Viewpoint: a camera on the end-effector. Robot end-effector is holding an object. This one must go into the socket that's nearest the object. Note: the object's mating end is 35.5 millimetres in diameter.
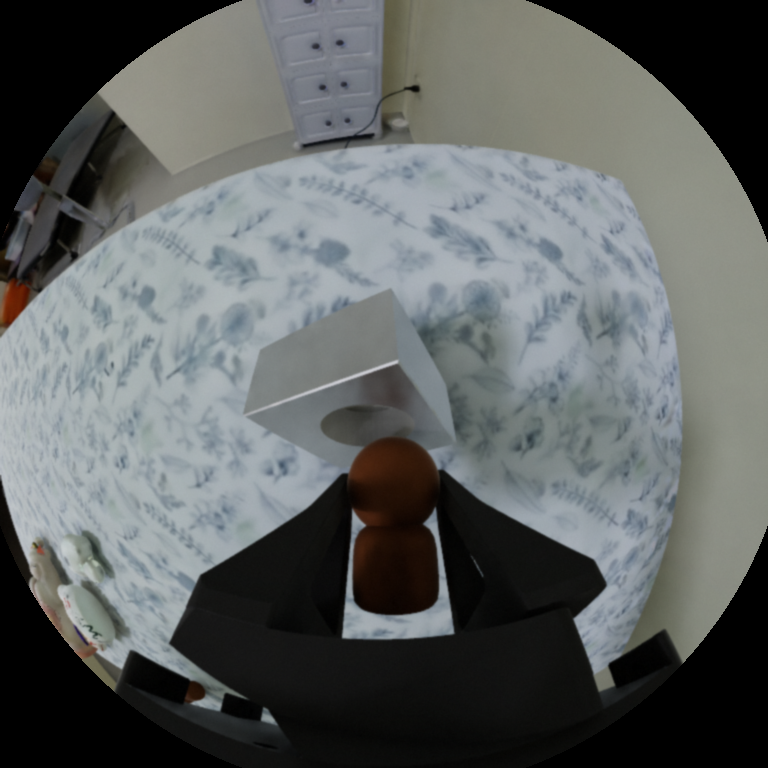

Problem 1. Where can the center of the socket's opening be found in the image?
(367, 428)
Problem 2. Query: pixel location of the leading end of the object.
(392, 437)
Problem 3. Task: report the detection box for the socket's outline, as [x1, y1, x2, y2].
[320, 404, 414, 446]
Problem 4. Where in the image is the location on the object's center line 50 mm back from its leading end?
(395, 563)
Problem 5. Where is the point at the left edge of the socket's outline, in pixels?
(321, 429)
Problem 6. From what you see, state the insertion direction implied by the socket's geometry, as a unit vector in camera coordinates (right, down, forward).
[-0.04, -0.82, 0.57]
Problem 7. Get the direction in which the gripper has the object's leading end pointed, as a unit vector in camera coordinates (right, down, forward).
[-0.02, -0.89, 0.46]
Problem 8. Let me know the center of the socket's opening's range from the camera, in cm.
10.9 cm
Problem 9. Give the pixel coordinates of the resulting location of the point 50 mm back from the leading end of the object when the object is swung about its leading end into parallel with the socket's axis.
(399, 564)
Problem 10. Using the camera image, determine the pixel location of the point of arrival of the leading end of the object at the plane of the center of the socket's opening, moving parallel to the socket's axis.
(392, 435)
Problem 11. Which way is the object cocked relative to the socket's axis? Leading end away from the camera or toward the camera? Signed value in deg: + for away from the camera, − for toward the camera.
-7.8
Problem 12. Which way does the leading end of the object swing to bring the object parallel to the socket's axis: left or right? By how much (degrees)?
Left, 1.4°
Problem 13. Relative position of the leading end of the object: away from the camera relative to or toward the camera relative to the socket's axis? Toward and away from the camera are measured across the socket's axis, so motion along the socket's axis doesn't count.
Away
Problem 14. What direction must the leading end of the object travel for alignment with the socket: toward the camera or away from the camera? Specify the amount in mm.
Toward, 6.8 mm
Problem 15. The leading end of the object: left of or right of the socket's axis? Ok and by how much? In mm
Right, 9.6 mm
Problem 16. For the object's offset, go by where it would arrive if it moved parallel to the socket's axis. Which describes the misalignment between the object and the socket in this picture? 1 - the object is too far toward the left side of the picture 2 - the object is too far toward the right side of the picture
2
